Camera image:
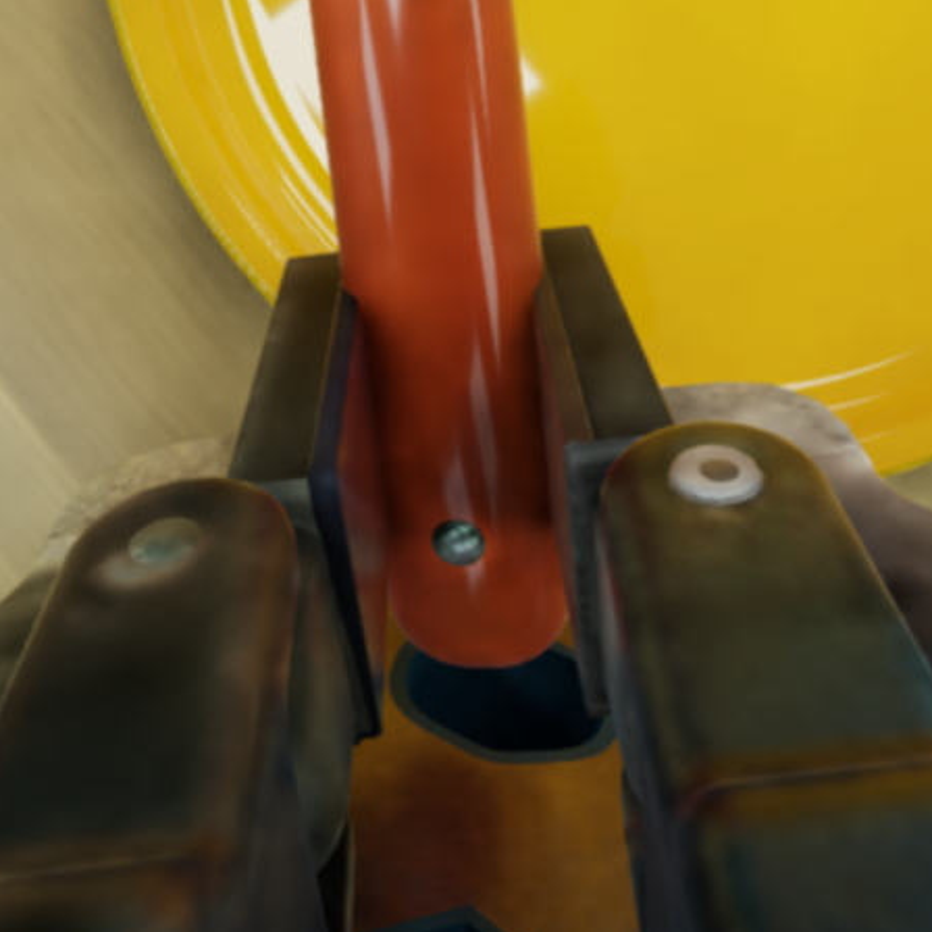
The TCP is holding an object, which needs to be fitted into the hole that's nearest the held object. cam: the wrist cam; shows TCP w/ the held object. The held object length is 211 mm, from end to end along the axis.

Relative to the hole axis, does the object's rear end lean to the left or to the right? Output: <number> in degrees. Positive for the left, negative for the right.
12.8
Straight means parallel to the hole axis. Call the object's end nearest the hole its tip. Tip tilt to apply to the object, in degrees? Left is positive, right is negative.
+12.8°
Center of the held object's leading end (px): [488, 649]
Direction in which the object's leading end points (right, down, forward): [0.10, 0.94, 0.32]
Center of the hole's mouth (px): [505, 688]
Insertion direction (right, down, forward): [-0.13, 0.95, 0.28]
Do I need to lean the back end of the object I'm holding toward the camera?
No.
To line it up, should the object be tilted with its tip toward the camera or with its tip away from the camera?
Tilt it 4.0° with its tip toward the camera.
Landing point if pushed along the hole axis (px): [480, 704]
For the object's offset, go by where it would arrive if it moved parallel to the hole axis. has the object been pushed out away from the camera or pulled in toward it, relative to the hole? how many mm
pulled in toward the camera, 2.9 mm
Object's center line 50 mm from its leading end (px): [425, 145]
